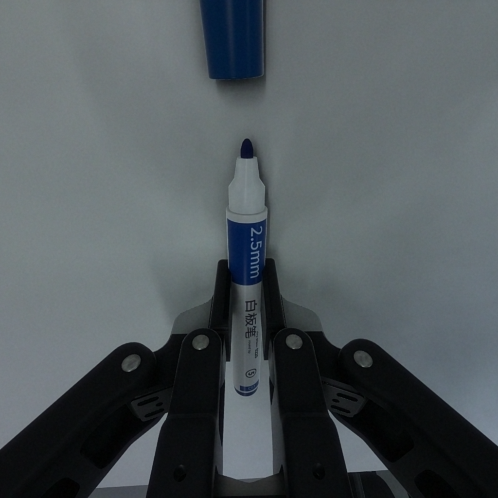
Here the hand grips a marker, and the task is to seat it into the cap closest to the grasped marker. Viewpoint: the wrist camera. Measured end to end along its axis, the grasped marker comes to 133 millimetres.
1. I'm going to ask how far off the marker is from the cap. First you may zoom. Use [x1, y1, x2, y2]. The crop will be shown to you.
[120, 10, 320, 210]
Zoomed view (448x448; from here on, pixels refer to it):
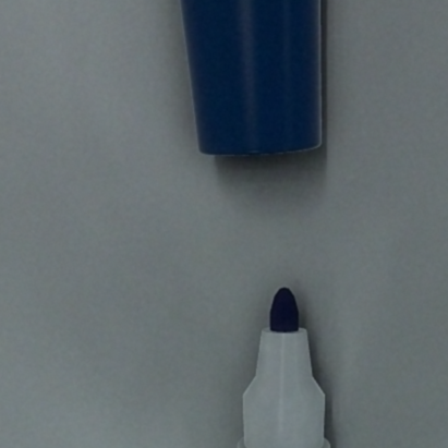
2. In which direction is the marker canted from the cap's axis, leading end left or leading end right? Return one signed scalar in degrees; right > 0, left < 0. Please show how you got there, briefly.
Leading end at [284, 287]
20 mm back along its center line: [283, 419]
If it were straight, that would be at [290, 411]
The difference has a component of 6.9 px left
At about 5.99 px/mm, that's 6.9 / 5.99 = 1.2 mm
Its tail end leans asin(1.2 / 20) = 3° that way, so its leading end points right
Answer: +3
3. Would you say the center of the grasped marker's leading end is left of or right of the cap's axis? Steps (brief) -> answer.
Leading end at [284, 287], cap at [259, 149]
Gap along the axis ≈ 16.6 mm
Pushed straight in, it lands at [278, 150]
Its miss has a component of 18.0 px right
Scale that way ≈ 7.67 px/mm
Offset = 18.0 / 7.67 = 2.3 mm
Answer: right
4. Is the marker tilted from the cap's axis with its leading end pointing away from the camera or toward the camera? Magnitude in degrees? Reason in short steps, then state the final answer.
Leading end at [284, 287]
20 mm back along its center line: [283, 419]
If it were straight, that would be at [290, 411]
The difference has a component of 9.6 px toward the camera
At about 2.75 px/mm, that's 9.6 / 2.75 = 3.5 mm
Its tail end leans asin(3.5 / 20) = 10° that way, so its leading end points away from the camera
Answer: away, 10°
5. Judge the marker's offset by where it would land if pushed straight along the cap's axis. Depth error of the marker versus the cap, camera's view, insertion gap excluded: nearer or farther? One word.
nearer
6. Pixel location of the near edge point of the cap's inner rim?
[259, 154]
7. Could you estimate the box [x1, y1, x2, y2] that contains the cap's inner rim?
[208, 144, 312, 155]
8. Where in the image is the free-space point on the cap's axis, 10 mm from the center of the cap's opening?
[265, 233]
